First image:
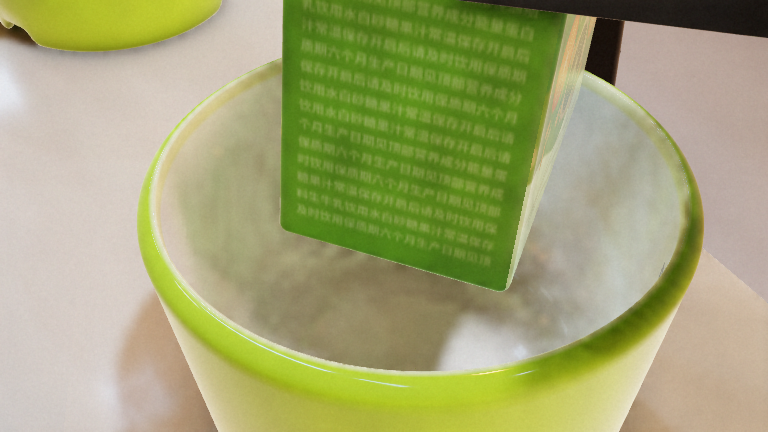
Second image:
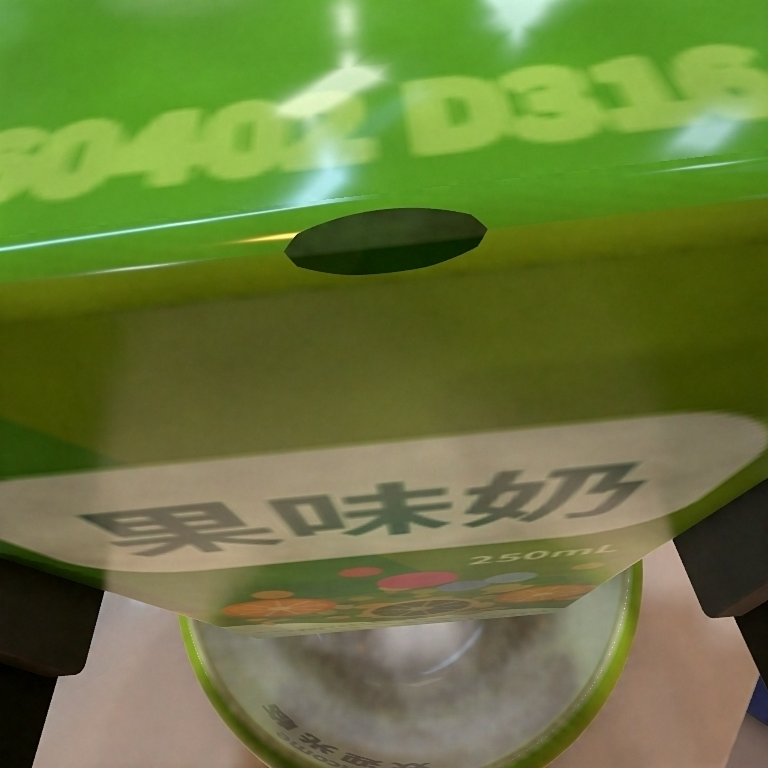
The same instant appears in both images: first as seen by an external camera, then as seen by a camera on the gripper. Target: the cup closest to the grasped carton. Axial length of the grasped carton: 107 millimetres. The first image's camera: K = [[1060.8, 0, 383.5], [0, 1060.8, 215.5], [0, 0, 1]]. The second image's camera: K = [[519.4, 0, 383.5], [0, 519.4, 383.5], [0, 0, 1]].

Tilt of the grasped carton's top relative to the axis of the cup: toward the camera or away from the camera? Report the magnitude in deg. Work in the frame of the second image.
Toward, 5 degrees
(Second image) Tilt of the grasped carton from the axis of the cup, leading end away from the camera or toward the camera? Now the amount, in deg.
Away, 5 degrees
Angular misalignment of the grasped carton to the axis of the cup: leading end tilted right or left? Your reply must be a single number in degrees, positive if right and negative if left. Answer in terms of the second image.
-1
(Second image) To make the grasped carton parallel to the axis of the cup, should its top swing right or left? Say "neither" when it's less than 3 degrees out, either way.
neither
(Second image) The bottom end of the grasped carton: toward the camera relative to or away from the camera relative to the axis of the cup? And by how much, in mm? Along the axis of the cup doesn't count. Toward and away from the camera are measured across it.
Toward, 4.6 mm
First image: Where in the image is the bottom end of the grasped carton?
(441, 160)
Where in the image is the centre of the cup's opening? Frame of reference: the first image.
(418, 172)
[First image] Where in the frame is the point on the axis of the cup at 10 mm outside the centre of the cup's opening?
(418, 131)
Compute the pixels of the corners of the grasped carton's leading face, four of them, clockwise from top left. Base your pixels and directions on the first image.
(392, 54), (577, 99), (506, 299), (276, 233)
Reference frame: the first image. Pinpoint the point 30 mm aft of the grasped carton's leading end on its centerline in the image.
(460, 25)
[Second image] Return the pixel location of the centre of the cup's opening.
(397, 514)
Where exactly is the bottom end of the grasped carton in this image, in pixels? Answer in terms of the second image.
(398, 526)
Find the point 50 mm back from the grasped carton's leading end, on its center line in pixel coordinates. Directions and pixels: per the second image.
(379, 432)
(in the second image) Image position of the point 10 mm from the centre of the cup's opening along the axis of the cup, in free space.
(393, 497)
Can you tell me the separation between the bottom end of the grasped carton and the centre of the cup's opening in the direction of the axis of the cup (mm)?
4.1 mm
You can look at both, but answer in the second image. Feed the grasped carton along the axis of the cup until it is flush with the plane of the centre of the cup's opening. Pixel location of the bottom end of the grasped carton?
(399, 532)
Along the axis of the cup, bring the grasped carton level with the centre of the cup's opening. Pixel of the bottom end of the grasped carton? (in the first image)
(440, 176)
